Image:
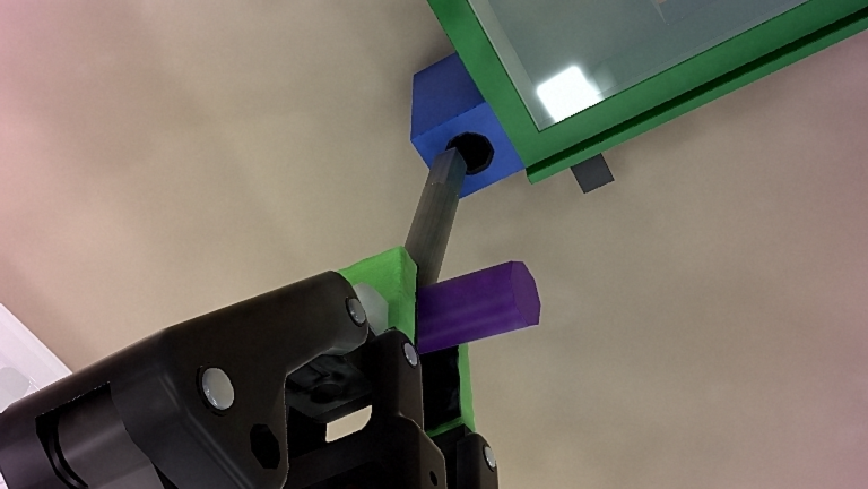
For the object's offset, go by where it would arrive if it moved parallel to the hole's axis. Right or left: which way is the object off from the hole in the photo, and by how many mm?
Left, 5 mm

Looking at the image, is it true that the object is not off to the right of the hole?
Yes

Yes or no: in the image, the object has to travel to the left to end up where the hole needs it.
No

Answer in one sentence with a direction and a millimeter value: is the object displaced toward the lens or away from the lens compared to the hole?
It is displaced 2 mm toward the lens.

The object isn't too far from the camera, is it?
No, it isn't.

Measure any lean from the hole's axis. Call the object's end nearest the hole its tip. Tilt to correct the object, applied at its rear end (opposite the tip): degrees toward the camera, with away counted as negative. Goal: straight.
3.5°

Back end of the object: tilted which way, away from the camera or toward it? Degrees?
Away from the camera, 3.5°

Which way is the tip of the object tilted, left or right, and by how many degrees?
Right, 11.3 degrees
